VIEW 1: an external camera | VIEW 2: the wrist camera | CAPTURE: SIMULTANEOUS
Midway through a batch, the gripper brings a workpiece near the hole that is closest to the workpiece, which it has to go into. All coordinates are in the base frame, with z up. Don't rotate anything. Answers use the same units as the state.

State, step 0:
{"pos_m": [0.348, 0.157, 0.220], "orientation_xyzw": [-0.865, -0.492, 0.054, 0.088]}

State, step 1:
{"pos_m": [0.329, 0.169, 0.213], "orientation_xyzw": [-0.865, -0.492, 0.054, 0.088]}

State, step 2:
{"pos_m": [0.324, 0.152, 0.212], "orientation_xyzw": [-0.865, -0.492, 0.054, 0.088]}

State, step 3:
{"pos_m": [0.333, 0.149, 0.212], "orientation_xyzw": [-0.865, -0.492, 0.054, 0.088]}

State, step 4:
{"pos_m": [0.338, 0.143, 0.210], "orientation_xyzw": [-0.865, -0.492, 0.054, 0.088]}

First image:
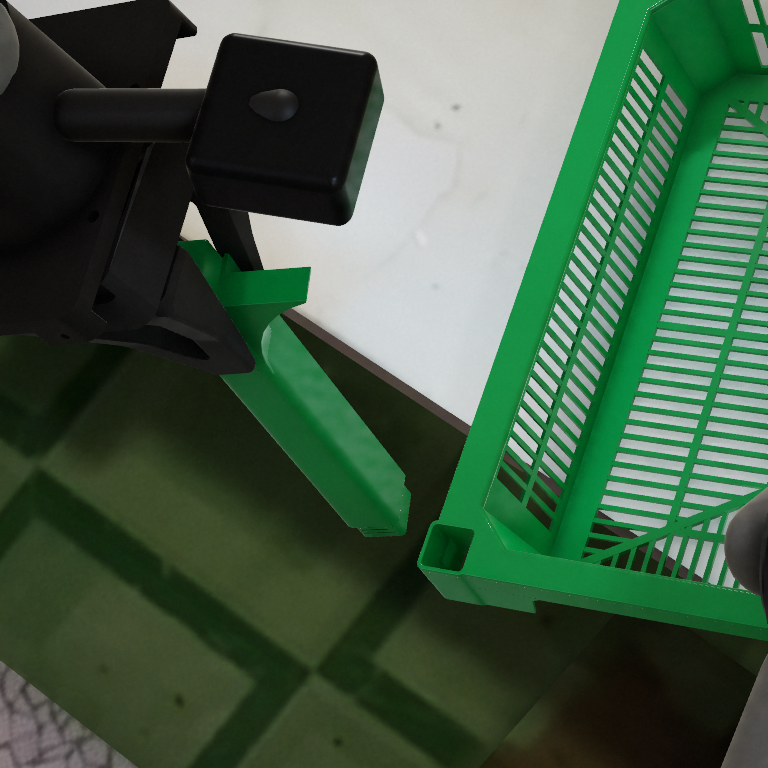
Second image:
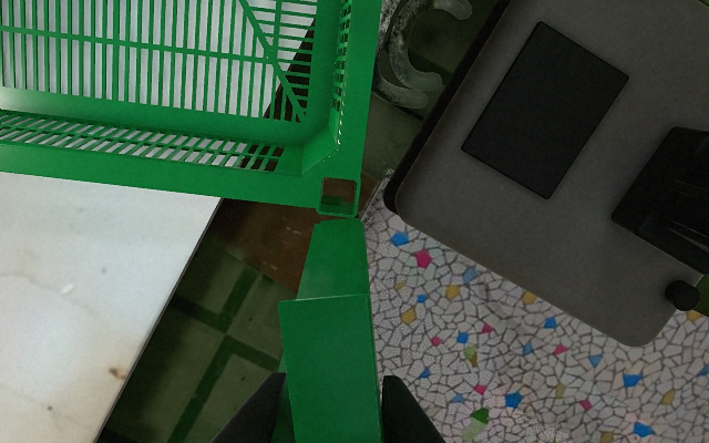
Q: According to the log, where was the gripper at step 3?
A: [0.333, 0.149, 0.212]
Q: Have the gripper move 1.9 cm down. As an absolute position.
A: [0.338, 0.143, 0.191]
